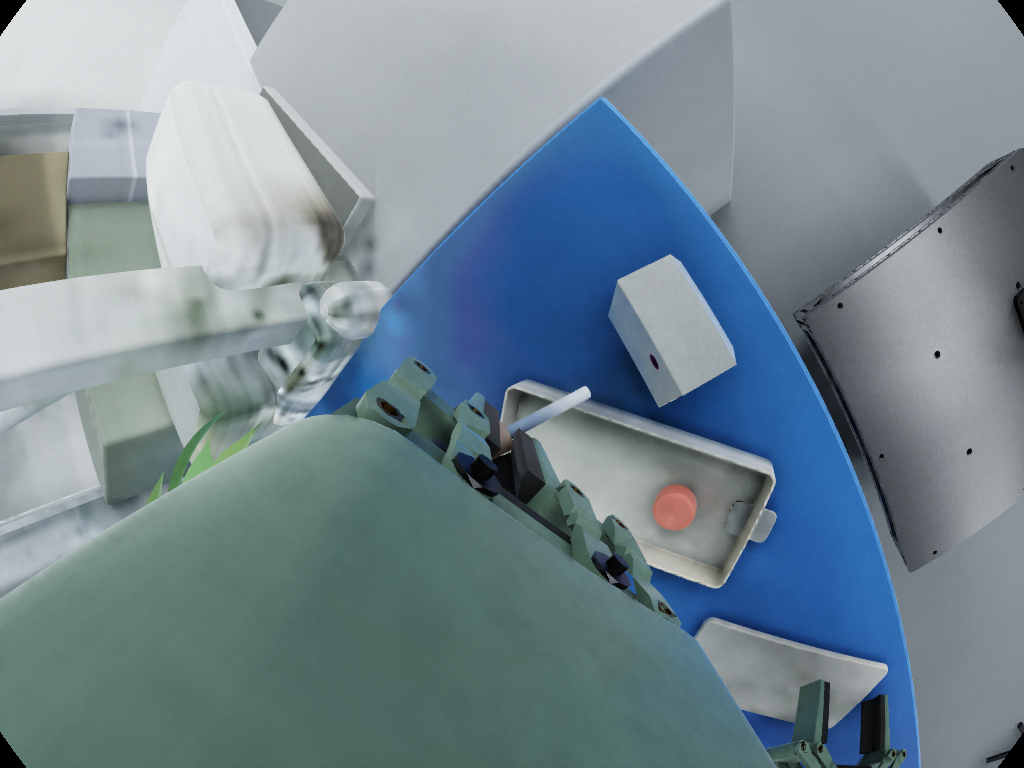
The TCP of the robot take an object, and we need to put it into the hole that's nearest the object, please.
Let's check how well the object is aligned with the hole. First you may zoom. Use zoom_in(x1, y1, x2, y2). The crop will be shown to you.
zoom_in(510, 320, 670, 480)
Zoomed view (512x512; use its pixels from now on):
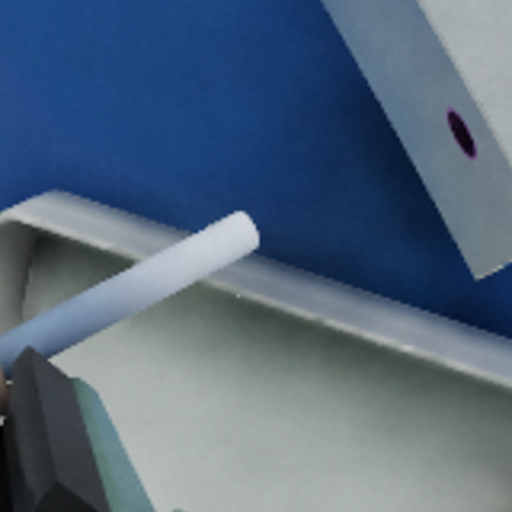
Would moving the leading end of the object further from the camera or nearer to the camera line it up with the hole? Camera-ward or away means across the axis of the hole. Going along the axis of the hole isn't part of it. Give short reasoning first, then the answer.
Leading end at [251, 228], hole at [461, 134]
Gap along the axis ≈ 34.7 mm
Pushed straight in, it lands at [461, 117]
Its miss has a component of 7.7 px nearer to the camera
Scale that way ≈ 1.83 px/mm
Offset = 7.7 / 1.83 = 4.2 mm
Answer: Further
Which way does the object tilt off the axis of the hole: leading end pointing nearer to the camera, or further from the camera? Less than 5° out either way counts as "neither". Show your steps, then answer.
If it were straight, the object would be seen about 84° from end-on
It's seen about 71° from end-on
Its tail end leans 84 - 71 = 13° nearer to the camera, so its leading end points further from the camera
Answer: Further
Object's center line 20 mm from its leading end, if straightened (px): [125, 293]
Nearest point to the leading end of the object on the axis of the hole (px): [255, 243]
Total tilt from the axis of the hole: 13°
